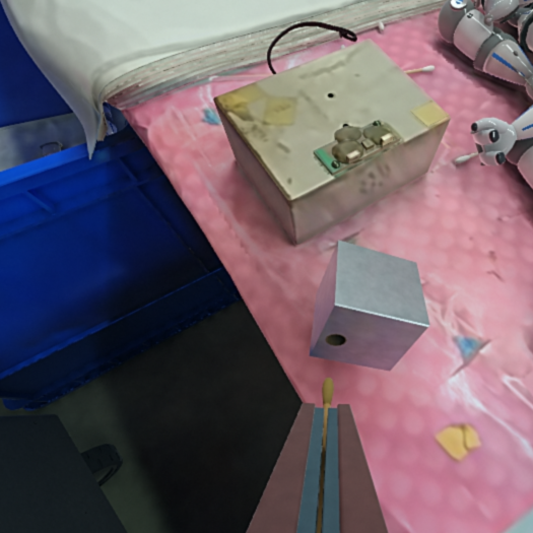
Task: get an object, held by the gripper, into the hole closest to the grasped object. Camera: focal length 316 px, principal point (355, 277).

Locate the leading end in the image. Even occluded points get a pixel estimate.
(328, 378)
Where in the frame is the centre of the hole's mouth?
(336, 340)
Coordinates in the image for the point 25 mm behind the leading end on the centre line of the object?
(325, 433)
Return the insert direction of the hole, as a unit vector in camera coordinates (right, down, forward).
[0.00, -0.70, 0.71]
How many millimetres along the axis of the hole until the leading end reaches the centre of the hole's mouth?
15.7 mm
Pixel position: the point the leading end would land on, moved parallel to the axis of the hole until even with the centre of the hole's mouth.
(330, 347)
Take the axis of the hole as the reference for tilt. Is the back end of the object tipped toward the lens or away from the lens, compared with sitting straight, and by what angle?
Toward the lens, 16°
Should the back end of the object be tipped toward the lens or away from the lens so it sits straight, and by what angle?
Away from the lens, 16°
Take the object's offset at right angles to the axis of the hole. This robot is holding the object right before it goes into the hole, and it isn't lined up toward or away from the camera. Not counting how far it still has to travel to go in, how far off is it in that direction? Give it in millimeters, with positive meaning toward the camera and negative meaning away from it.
-5.7 mm
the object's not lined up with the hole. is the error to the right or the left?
to the left
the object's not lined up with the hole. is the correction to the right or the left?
to the right
